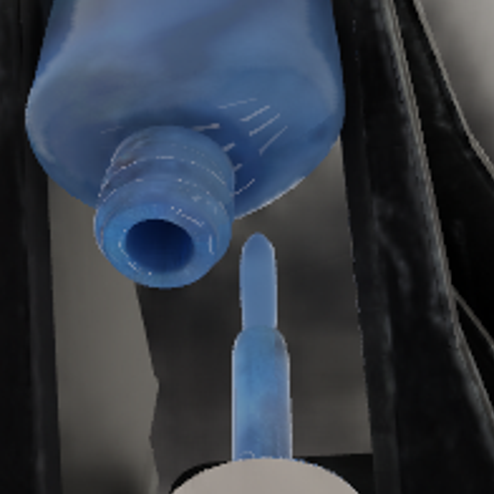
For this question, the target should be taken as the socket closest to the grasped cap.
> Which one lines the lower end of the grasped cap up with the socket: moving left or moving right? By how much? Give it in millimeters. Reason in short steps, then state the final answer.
Leading end at [257, 238], socket at [159, 246]
Gap along the axis ≈ 1.9 mm
Pushed straight in, it lands at [259, 225]
Its miss has a component of 95.9 px right
Scale that way ≈ 10.97 px/mm
Offset = 95.9 / 10.97 = 8.7 mm
Final answer: 8.7 mm left
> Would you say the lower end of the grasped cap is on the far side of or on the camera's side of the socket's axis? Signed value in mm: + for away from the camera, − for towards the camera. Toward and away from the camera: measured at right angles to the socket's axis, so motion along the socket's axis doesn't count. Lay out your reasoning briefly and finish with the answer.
Leading end at [257, 238], socket at [159, 246]
Gap along the axis ≈ 1.9 mm
Pushed straight in, it lands at [259, 225]
Its miss has a component of 35.6 px towards the camera
Scale that way ≈ 8.21 px/mm
Offset = 35.6 / 8.21 = 4.3 mm
Final answer: -4.3
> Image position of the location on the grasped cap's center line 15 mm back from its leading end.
[259, 355]
